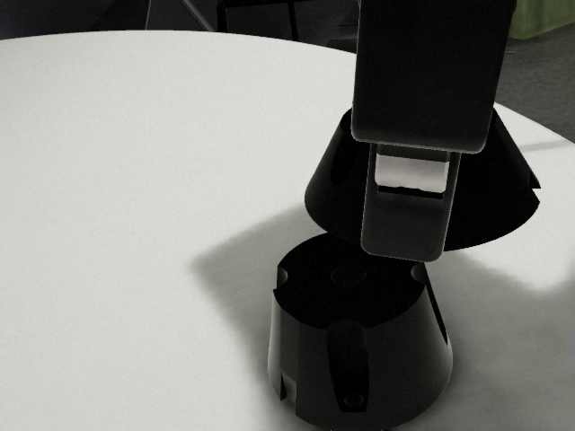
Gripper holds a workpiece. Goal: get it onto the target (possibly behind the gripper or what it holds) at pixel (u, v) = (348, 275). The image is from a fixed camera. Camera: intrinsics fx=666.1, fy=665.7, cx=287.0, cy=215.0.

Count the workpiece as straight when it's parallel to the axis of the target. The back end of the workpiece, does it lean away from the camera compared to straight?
Yes
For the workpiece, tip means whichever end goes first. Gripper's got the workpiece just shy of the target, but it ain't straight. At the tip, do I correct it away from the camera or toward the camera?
Away
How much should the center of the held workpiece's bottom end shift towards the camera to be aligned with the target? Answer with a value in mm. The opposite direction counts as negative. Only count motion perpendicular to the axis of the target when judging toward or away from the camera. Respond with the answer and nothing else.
22
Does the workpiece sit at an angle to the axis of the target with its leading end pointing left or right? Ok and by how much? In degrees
1° left
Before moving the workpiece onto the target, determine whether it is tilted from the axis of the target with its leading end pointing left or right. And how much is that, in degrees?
1° left
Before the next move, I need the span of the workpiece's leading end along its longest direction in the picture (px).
236
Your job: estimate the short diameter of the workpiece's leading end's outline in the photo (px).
112
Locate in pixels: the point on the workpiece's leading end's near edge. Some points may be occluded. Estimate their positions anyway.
[430, 252]
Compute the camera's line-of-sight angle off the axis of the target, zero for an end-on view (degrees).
49
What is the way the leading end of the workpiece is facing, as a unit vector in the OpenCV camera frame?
[0.12, 0.86, 0.50]
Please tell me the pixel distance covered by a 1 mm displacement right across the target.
3.2
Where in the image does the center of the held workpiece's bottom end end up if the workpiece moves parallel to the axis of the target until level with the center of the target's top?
[420, 225]
